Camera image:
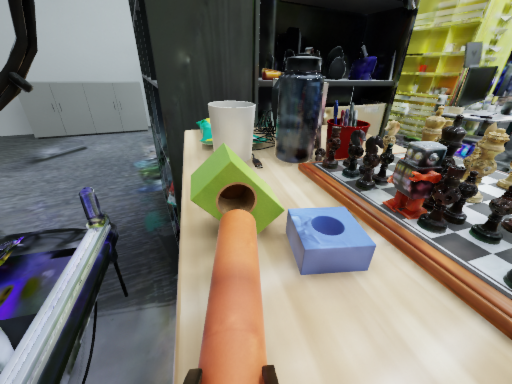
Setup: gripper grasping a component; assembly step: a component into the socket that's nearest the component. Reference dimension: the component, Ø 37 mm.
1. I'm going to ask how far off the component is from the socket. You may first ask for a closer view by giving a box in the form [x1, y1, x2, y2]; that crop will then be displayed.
[180, 140, 380, 340]
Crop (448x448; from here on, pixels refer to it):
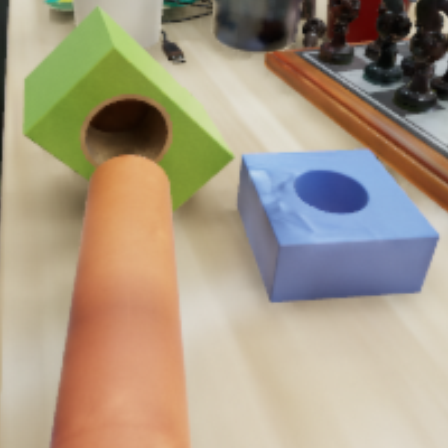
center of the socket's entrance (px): [127, 136]
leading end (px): [129, 188]
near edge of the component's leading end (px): [119, 155]
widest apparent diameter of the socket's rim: 84 px
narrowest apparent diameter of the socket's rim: 71 px
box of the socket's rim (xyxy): [85, 99, 167, 171]
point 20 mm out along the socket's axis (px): [134, 158]
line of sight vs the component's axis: 36°
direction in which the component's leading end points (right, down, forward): [-0.05, -0.47, 0.88]
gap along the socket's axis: 2.63 cm
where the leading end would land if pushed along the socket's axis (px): [120, 157]
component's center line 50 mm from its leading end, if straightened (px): [151, 267]
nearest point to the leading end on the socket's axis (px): [136, 166]
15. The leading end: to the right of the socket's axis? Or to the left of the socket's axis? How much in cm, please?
left, 0.61 cm
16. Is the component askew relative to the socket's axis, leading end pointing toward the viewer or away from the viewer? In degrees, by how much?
away, 3°
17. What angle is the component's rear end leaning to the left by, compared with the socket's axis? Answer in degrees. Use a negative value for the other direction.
10
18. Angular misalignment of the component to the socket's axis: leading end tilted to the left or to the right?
right
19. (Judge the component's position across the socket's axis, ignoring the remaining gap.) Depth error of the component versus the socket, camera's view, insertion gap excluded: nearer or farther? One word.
farther
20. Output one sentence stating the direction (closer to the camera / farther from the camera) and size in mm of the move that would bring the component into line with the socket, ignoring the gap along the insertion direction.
Move it 10.8 mm closer to the camera.
